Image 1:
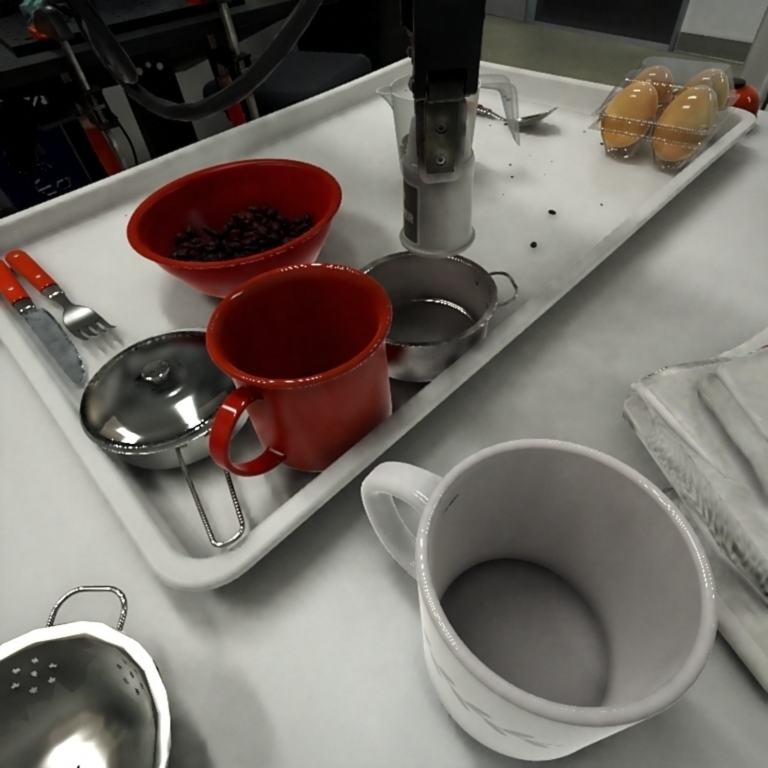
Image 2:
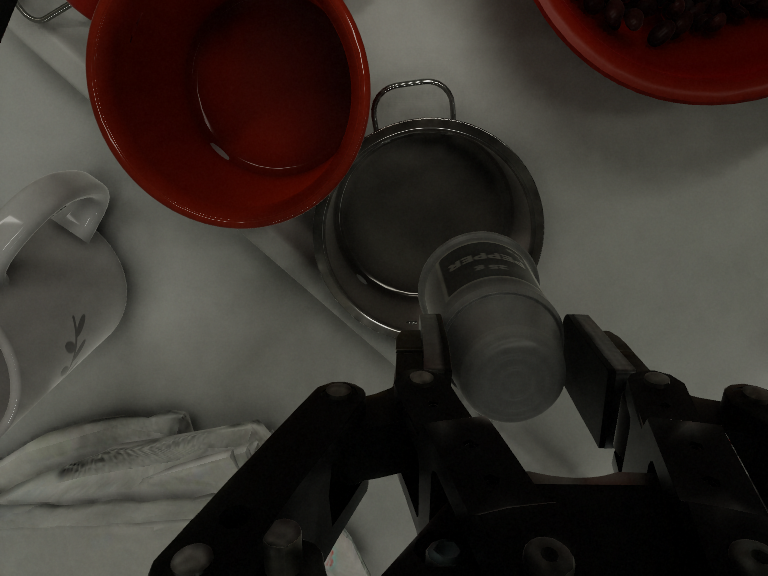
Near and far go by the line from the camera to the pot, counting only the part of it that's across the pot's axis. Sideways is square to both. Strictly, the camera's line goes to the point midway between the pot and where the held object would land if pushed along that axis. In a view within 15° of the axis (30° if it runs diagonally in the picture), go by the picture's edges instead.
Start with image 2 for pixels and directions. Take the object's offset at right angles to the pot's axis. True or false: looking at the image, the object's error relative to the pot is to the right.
True

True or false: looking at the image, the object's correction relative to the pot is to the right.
False

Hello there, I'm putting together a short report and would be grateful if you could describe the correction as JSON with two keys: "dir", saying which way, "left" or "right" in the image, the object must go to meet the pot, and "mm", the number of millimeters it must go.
{"dir": "left", "mm": 12.1}

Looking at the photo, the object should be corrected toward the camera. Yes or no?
Yes
